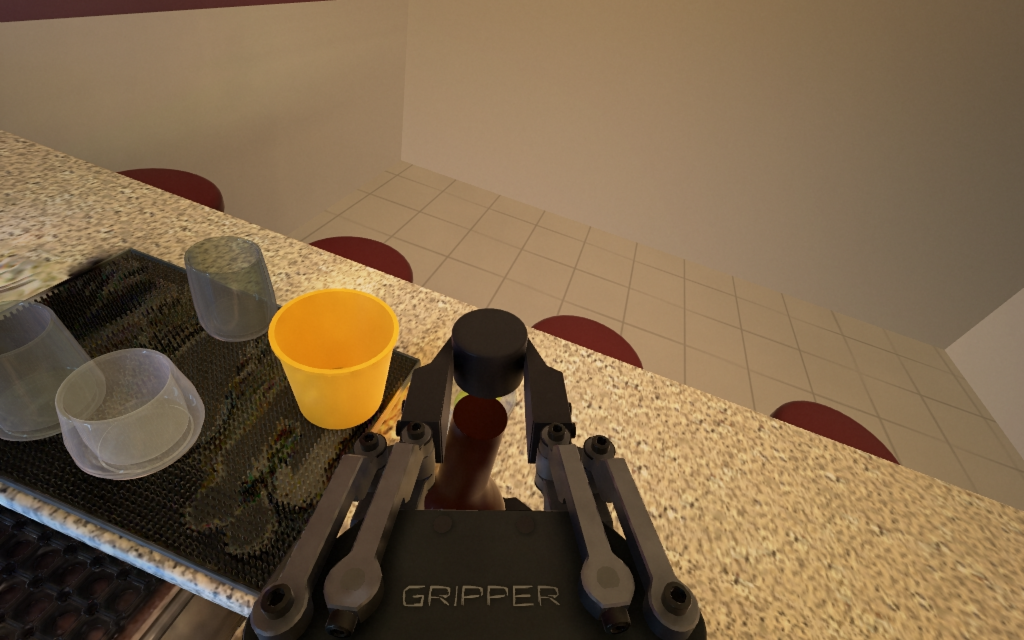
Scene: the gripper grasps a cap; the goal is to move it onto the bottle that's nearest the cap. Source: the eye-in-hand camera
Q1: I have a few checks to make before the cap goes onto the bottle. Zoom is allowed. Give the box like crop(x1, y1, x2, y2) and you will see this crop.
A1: crop(390, 290, 590, 490)
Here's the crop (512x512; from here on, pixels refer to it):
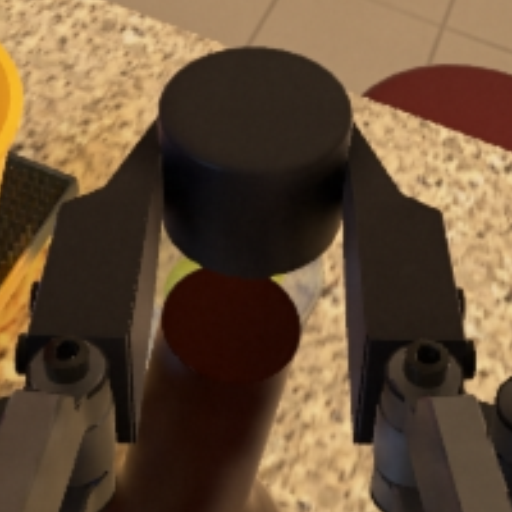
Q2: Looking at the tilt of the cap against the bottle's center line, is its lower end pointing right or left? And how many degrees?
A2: right, 9.5°
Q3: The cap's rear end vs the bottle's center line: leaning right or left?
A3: left
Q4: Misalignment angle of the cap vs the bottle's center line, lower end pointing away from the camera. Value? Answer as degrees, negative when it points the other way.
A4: -1.7
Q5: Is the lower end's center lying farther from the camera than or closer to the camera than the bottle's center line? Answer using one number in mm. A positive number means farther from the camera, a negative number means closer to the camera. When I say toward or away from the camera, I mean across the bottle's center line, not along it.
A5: -4
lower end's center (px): [252, 208]
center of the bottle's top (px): [232, 319]
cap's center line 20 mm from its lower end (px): [255, 121]
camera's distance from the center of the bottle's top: 22.4 cm
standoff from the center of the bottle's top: 37 mm
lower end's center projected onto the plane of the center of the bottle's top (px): [217, 333]
